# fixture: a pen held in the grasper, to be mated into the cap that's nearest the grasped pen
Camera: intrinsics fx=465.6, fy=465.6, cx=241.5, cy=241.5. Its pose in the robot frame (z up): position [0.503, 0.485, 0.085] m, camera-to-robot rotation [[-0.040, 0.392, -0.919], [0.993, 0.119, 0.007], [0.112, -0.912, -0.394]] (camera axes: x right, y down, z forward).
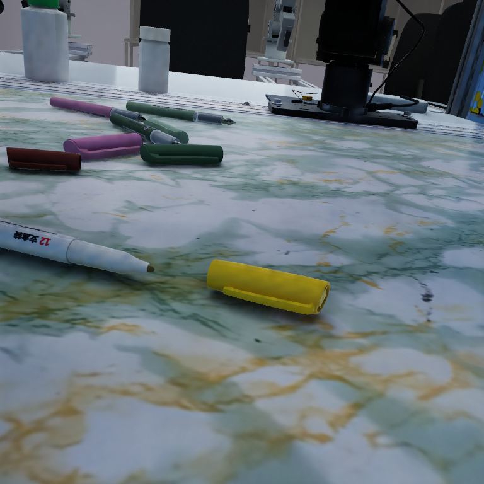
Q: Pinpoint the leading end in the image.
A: [154, 270]

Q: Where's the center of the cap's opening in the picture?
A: [211, 273]

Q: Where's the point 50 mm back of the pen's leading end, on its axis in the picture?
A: [34, 241]

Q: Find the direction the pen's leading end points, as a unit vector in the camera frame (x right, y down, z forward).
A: [0.96, 0.20, -0.21]

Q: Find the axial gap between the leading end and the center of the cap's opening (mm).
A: 19.7 mm

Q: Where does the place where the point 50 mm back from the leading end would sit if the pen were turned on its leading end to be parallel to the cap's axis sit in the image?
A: [33, 242]

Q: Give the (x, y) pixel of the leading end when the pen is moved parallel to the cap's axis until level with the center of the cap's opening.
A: [205, 281]

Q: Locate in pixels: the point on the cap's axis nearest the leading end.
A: [161, 262]

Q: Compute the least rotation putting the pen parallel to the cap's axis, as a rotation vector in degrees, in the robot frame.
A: [0, 0, 0]

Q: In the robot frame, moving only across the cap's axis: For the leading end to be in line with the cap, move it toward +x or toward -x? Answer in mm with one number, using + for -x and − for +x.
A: 5.7

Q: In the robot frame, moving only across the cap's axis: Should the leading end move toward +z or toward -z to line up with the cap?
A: +z

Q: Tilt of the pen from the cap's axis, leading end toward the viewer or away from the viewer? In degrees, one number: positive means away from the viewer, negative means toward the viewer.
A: 0

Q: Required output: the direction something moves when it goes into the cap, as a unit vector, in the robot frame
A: [0.23, 0.97, 0.01]

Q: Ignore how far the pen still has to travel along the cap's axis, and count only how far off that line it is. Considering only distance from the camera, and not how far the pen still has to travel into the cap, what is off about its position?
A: It is too close to the camera

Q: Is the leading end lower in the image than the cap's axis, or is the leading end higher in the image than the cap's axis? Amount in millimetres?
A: lower, 3.4 mm

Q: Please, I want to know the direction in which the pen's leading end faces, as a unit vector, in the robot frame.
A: [0.23, 0.97, 0.00]

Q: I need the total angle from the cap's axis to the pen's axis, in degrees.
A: 0°
